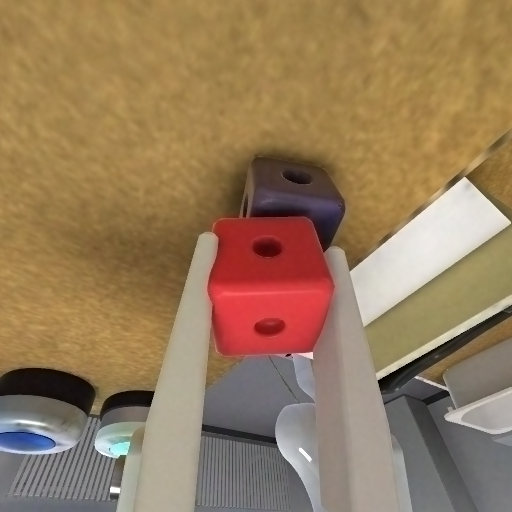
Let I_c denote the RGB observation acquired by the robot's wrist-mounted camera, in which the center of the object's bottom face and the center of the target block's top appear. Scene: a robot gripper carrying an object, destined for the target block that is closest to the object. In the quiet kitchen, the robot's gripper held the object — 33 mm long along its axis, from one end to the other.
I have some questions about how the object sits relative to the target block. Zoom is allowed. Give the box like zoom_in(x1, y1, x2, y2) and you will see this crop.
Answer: zoom_in(90, 80, 380, 370)
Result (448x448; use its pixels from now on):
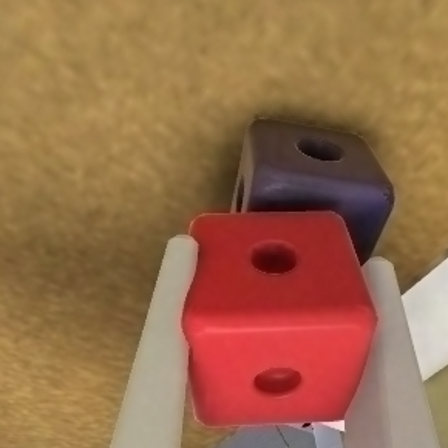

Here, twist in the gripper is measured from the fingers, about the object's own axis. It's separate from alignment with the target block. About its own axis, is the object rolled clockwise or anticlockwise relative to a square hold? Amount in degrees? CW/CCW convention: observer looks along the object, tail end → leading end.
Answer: Anticlockwise, 9 deg

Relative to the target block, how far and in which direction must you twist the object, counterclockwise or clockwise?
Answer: Twist it 11° clockwise.

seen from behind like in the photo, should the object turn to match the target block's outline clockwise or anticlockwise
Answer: clockwise

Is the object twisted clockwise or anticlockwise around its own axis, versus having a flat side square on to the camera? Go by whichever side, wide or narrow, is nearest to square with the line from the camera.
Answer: Clockwise

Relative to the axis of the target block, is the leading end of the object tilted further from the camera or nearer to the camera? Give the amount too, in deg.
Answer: Nearer, 1 deg

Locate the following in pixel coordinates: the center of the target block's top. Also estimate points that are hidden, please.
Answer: [311, 245]

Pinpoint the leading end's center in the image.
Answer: [264, 265]

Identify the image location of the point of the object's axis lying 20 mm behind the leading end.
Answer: [272, 328]

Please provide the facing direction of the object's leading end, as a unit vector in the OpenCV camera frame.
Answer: [-0.06, -0.66, 0.75]

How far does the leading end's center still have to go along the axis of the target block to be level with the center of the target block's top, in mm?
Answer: 3.6 mm

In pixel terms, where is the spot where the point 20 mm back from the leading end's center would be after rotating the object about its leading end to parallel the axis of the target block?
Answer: [272, 327]

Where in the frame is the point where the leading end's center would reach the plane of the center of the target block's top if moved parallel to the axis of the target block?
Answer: [263, 256]
